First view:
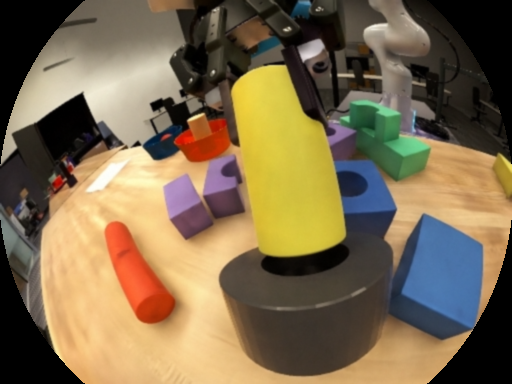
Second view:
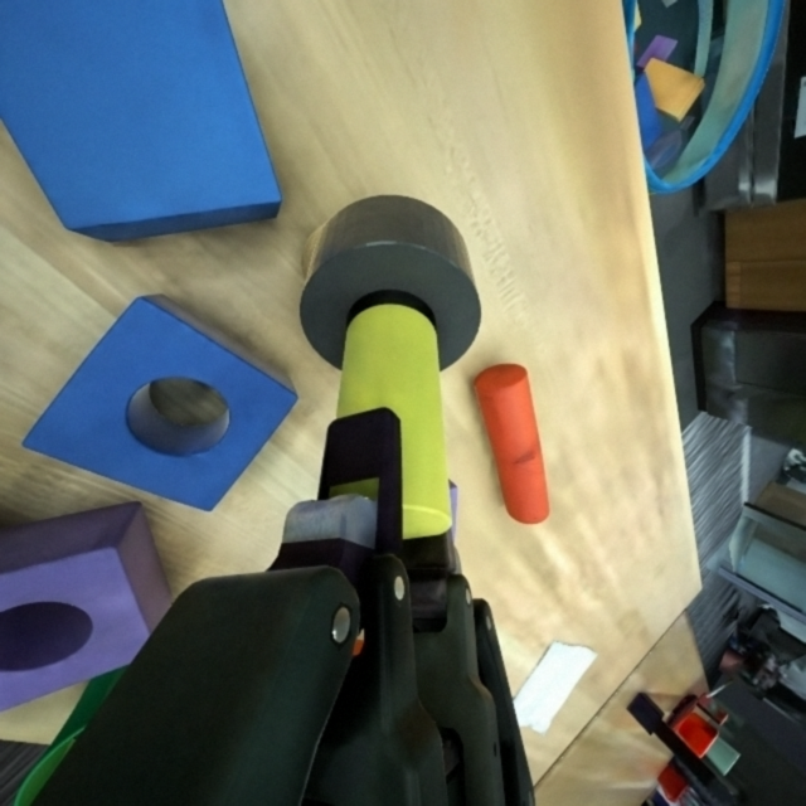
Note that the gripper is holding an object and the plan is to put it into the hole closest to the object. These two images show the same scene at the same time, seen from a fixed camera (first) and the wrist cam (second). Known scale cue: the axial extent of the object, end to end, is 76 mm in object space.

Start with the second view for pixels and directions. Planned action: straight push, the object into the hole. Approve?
Yes. It's lined up and straight, so slide it straight in.
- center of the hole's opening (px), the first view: (304, 255)
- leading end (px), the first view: (302, 241)
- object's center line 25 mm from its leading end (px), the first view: (292, 185)
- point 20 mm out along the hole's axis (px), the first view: (297, 212)
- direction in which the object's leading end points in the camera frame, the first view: [0.19, 0.98, -0.06]
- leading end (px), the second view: (391, 340)
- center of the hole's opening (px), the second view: (391, 329)
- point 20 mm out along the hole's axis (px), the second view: (391, 363)
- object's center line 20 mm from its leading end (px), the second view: (391, 377)
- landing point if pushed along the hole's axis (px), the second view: (391, 329)
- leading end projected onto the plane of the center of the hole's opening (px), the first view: (304, 255)
